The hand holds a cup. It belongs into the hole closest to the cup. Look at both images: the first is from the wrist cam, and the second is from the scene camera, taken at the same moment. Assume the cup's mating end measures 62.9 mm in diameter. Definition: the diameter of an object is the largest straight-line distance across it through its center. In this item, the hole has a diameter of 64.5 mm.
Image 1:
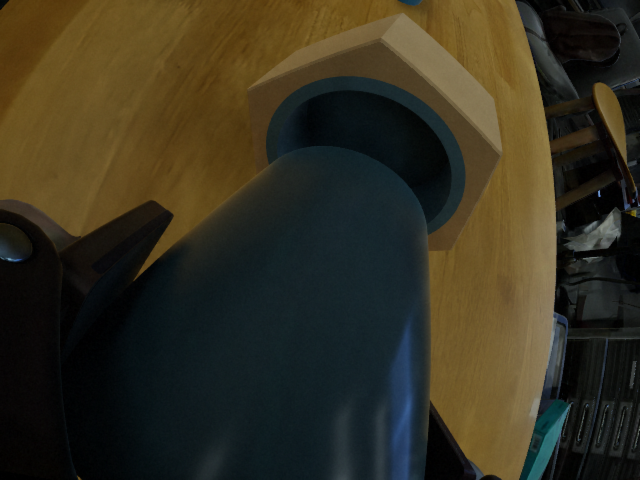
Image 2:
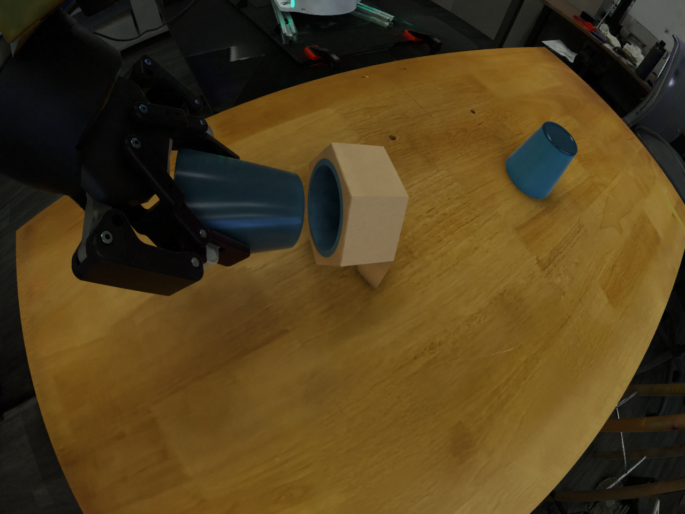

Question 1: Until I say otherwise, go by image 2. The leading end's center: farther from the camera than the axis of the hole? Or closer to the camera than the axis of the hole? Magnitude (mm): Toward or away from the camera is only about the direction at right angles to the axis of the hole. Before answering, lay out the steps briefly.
Image 2: leading end at (292, 210), hole at (322, 208)
Image 1: leading end at (338, 222), hole at (359, 174)
Let g be the gap along the axis, d the offset away from image 2's camera, and s the offset downward in image 2
s ≈ 1.2 mm
In image 2 it looks 22.0 mm out along the axis: 0.94 g + 0.35 d = 22.0
In image 1 it looks 0.0 mm across the axis (right is positive): -0.84 d + 0.55 s = 0.0
Solving: g = 23.1 mm, d = 0.8 mm
So: farther, 0.8 mm

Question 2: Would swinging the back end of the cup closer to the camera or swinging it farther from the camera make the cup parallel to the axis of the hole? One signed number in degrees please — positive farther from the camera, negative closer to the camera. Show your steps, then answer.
If it were straight, the cup would be seen about 75° from end-on
It's seen about 72° from end-on
Its back end leans 75 - 72 = 3° closer to the camera, so its leading end points farther from the camera
So: 3

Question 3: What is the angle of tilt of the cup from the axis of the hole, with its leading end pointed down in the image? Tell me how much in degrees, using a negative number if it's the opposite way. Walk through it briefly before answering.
Leading end at (292, 210)
50 mm back along its center line: (223, 207)
If it were straight, that would be at (223, 214)
The difference has a component of 6.5 px up in the image
At about 1.46 px/mm, that's 6.5 / 1.46 = 4.5 mm
Its back end leans asin(4.5 / 50) = 5° that way, so its leading end points down in the image
So: 5
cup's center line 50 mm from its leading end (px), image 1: (272, 366)
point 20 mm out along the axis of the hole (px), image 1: (342, 212)
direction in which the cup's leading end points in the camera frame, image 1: [0.33, -0.67, 0.66]
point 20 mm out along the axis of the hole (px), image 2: (296, 208)
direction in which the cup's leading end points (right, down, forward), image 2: [0.89, 0.00, 0.46]
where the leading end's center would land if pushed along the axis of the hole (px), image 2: (322, 209)
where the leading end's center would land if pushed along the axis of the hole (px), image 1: (358, 176)
